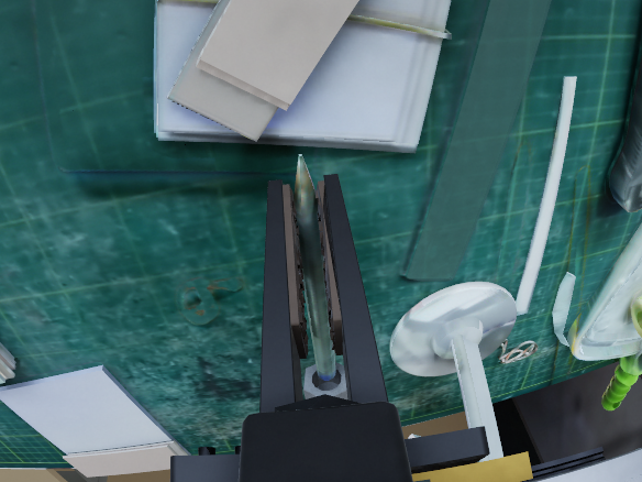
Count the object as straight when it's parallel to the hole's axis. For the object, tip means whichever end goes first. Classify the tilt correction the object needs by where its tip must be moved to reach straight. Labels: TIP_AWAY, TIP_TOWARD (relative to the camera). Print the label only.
TIP_TOWARD

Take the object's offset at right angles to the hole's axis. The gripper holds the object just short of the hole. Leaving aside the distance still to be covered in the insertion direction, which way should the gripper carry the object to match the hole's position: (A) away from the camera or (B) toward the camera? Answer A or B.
B

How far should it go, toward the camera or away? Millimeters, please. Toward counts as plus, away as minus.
+2.5 mm

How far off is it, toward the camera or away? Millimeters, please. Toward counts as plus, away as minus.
-2.5 mm
